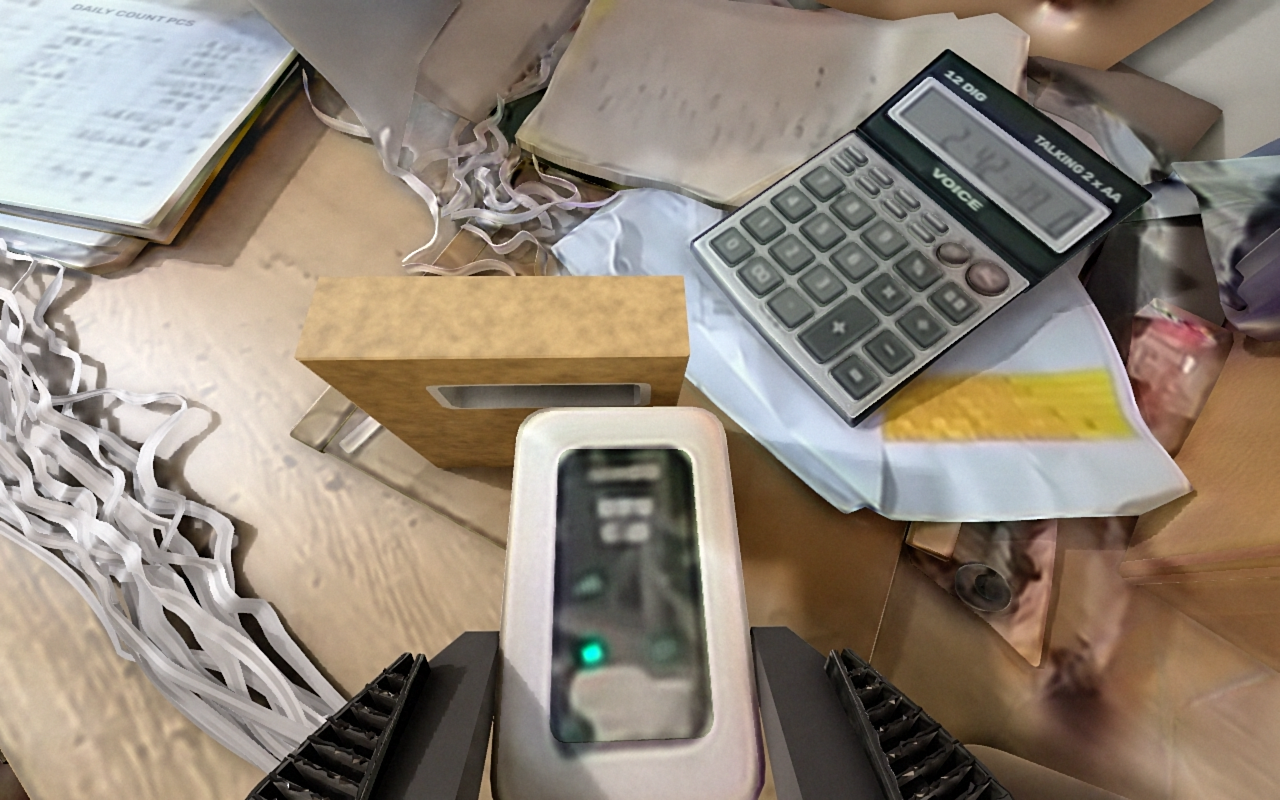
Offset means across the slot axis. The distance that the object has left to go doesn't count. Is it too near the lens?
Yes

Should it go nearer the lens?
No

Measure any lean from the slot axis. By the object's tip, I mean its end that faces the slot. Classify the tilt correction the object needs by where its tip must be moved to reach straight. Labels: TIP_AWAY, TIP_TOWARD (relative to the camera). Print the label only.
TIP_AWAY

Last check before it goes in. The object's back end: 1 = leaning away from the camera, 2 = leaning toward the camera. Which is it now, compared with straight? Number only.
1

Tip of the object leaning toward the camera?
Yes

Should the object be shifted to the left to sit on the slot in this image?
Yes

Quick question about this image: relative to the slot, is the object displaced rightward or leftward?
It's displaced rightward.
